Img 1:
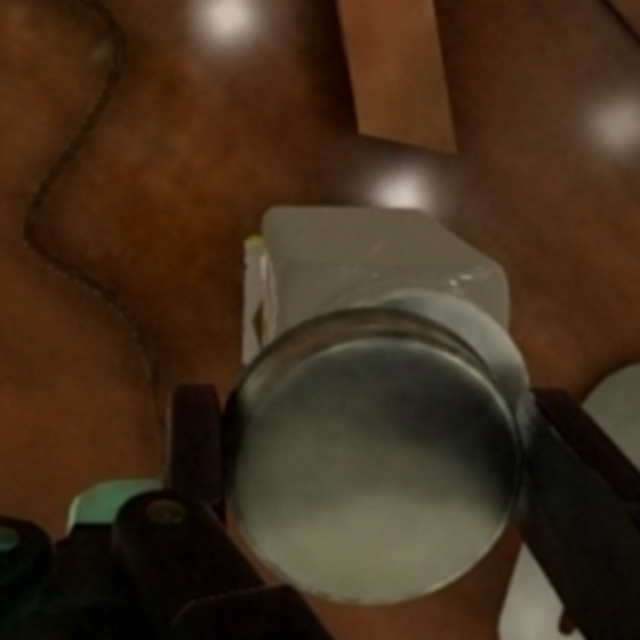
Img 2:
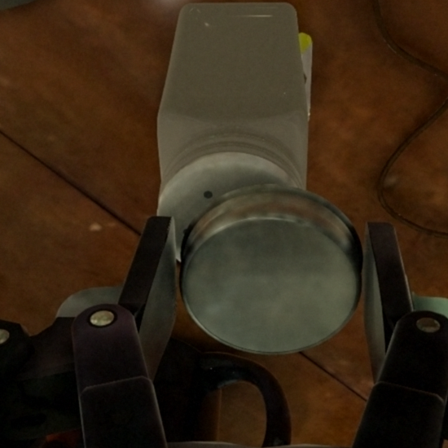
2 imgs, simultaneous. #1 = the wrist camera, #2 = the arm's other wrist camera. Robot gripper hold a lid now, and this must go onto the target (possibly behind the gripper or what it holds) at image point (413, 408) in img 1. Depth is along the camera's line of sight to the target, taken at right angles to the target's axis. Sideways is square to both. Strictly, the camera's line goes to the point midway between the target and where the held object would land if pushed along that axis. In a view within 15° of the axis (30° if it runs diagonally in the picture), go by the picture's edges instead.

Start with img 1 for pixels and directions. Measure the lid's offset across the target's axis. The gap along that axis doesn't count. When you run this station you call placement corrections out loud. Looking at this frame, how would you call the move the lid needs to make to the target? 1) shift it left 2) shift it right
2

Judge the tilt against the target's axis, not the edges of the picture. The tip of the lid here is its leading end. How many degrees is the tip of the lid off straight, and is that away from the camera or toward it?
3°, toward the camera

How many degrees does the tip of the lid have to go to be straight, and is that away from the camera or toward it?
3°, away from the camera
